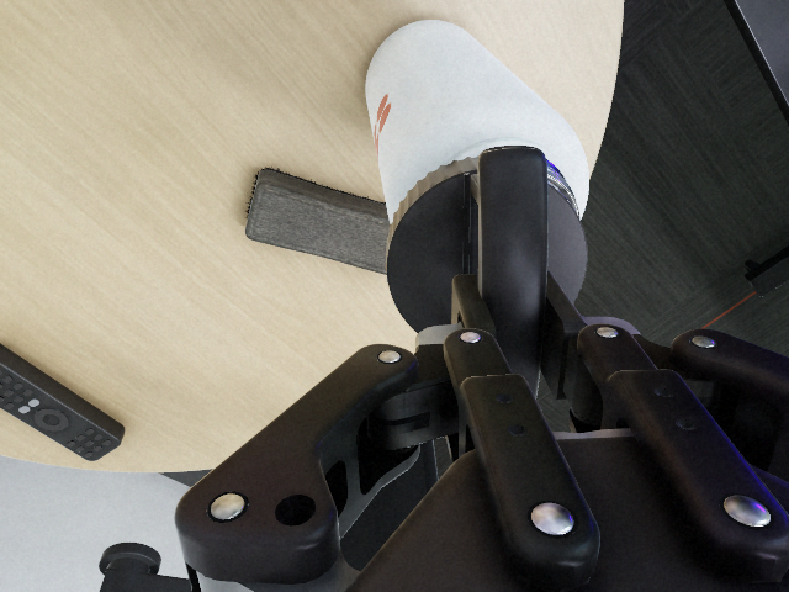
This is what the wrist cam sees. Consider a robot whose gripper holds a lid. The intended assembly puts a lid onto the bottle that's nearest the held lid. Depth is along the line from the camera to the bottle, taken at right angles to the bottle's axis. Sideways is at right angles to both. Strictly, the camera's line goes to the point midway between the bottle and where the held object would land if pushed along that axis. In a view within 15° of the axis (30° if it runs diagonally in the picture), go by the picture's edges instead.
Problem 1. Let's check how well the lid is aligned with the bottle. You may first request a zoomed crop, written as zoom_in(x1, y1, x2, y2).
zoom_in(320, 120, 660, 460)
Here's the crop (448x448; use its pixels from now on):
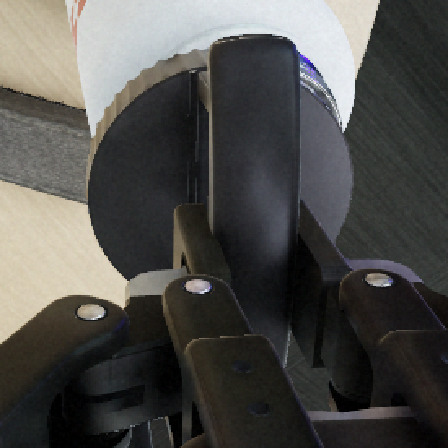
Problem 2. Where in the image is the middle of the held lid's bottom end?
[208, 168]
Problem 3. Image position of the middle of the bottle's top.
[249, 155]
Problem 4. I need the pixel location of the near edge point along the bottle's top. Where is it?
[212, 76]
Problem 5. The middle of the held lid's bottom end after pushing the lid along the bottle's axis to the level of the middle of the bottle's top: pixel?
[198, 147]
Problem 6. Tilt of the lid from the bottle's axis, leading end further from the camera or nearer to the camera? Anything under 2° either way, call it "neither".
Further
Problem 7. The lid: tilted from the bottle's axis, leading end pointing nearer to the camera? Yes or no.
No
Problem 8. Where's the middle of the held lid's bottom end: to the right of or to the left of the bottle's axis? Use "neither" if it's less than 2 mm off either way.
Left
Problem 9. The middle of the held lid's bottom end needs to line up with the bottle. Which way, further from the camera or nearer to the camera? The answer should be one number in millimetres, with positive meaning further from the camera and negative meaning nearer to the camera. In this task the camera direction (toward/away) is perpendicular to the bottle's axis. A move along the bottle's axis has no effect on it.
10.5
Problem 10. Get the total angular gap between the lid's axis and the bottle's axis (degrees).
10°
